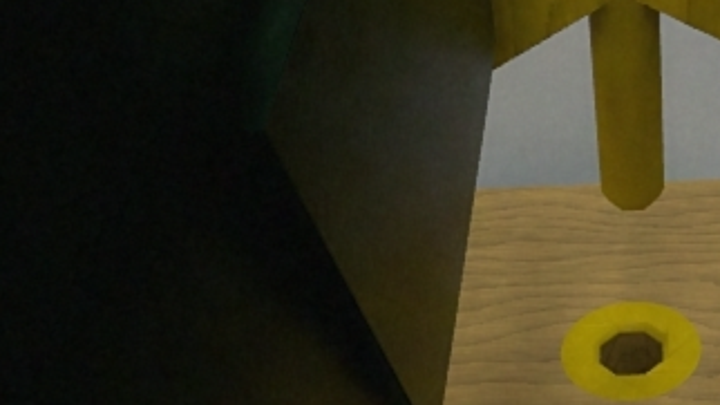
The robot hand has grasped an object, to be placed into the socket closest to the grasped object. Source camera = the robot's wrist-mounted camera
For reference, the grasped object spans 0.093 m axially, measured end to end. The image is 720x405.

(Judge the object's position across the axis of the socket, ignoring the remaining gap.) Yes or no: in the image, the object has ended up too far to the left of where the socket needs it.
No
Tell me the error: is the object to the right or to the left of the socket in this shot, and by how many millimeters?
To the right, 1.7 millimeters
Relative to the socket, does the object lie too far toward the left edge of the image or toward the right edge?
It lies too far toward the right edge.
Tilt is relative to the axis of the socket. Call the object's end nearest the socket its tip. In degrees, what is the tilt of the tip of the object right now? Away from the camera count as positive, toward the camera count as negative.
+12°
